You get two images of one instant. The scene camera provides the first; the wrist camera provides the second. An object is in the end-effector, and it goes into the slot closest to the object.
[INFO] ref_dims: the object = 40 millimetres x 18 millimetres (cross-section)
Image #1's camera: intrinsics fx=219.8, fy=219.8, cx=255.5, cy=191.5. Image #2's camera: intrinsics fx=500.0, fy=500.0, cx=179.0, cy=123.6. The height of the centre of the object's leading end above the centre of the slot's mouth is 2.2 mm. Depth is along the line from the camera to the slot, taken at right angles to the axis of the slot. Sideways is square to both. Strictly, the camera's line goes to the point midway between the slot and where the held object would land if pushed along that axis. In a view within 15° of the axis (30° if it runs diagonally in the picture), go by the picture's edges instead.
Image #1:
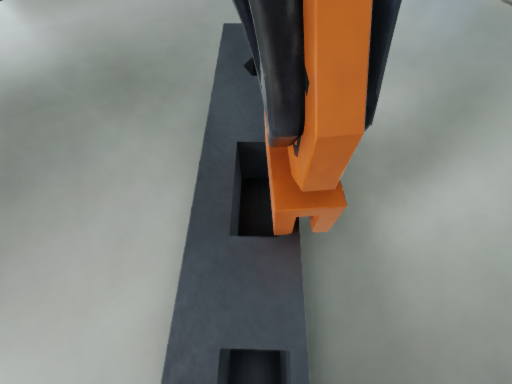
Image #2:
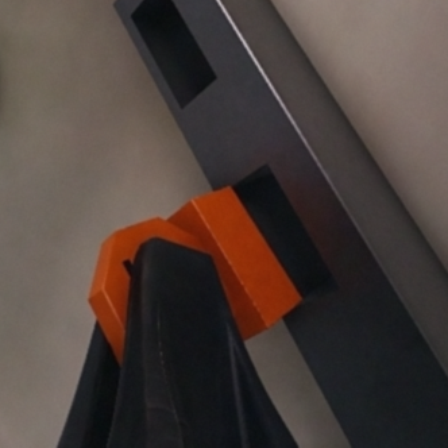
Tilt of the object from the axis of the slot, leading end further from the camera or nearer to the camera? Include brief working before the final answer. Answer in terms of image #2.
Leading end at (245, 253)
50 mm back along its center line: (138, 313)
If it were straight, that would be at (131, 317)
The difference has a component of 7.8 px nearer to the camera
At about 2.55 px/mm, that's 7.8 / 2.55 = 3.1 mm
Its back end leans asin(3.1 / 50) = 4° that way, so its leading end points further from the camera
Answer: Further
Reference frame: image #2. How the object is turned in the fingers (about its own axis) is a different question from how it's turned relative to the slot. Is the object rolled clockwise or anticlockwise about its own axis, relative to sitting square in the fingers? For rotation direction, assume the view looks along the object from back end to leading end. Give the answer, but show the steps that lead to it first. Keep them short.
Across its leading end, its midline runs from (212, 199) to (281, 311)
Square in the fingers, that would run from (214, 198) to (279, 312)
So it's rolled about 3° anticlockwise
Answer: Anticlockwise
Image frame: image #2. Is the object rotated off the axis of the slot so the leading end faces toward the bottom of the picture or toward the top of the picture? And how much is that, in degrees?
0°
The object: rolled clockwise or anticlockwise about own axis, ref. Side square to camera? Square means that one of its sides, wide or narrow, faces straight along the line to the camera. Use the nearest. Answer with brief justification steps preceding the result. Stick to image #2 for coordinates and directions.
Across its leading end, its midline runs from (212, 199) to (281, 311)
Square to the camera, that would run from (215, 198) to (278, 312)
So it's rolled about 4° anticlockwise
Answer: Anticlockwise
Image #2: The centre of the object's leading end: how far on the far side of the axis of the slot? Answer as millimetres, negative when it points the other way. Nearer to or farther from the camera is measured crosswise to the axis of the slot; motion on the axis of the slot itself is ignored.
13.0
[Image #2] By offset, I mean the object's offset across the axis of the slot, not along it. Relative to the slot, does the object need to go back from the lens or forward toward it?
Forward toward the lens, 13.0 mm.
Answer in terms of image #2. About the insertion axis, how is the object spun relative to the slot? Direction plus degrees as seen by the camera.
CCW 4°
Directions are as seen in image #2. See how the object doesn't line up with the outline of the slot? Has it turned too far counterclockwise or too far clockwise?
counterclockwise
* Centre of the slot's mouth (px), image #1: (258, 183)
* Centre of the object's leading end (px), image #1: (293, 181)
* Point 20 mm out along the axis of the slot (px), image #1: (258, 151)
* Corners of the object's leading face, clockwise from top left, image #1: (265, 142), (308, 138), (328, 231), (274, 235)
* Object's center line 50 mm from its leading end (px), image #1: (317, 35)
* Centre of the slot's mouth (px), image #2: (278, 235)
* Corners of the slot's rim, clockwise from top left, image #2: (225, 190), (266, 162), (340, 288), (290, 308)
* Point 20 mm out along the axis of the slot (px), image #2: (241, 256)
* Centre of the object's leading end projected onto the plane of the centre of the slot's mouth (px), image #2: (249, 251)
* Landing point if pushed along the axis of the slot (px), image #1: (292, 184)
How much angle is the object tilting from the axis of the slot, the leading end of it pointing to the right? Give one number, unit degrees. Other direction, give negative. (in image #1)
3
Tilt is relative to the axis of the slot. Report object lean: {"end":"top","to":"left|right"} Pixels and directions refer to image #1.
{"end":"top","to":"left"}
